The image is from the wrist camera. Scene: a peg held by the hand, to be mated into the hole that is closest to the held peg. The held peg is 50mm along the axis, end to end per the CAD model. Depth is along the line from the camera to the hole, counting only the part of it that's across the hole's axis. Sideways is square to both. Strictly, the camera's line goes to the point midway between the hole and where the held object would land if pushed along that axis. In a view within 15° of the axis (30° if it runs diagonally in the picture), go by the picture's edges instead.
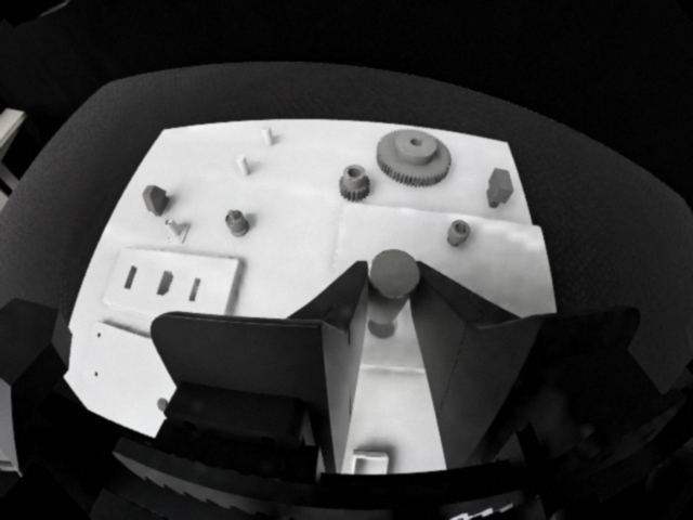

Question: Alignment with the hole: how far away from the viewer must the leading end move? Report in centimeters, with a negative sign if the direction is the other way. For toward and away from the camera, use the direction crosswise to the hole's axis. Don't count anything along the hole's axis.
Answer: 0.0
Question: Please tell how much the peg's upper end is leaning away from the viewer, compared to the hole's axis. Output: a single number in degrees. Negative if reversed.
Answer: -5
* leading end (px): (382, 307)
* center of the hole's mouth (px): (382, 323)
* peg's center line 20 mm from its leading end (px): (386, 296)
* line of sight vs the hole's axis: 15 deg
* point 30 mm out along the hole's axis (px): (389, 307)
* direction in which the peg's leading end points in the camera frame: [0.04, 0.37, 0.93]
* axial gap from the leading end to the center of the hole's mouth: 2.6 cm
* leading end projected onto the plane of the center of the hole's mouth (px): (378, 321)
